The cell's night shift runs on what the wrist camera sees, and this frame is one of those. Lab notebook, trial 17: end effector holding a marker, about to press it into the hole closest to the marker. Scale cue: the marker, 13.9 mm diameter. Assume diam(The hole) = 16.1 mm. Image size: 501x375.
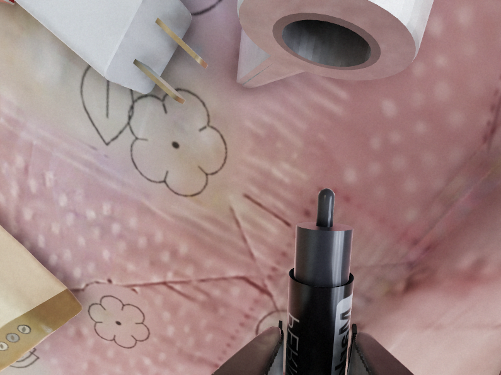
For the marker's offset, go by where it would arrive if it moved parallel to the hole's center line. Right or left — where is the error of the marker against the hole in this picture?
Right

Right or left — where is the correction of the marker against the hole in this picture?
Left

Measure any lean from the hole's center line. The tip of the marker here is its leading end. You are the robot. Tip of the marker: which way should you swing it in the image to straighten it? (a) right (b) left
a

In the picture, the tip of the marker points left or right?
left

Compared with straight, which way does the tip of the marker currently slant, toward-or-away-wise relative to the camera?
Away from the camera

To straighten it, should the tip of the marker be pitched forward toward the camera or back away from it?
The tip should be pitched forward toward the camera.

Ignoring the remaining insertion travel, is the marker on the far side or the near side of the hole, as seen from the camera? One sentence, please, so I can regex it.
It is on the near side.

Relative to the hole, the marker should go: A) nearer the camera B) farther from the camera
B

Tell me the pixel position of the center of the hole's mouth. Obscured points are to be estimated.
(326, 47)

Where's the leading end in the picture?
(326, 188)

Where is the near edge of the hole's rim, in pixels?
(328, 21)

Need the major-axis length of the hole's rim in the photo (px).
92

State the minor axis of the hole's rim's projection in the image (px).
42

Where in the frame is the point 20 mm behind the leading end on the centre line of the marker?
(320, 282)

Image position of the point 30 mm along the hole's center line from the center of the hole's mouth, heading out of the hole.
(294, 209)

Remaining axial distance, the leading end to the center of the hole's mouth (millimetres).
23.8 mm

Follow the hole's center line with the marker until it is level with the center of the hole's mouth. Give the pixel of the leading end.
(359, 47)
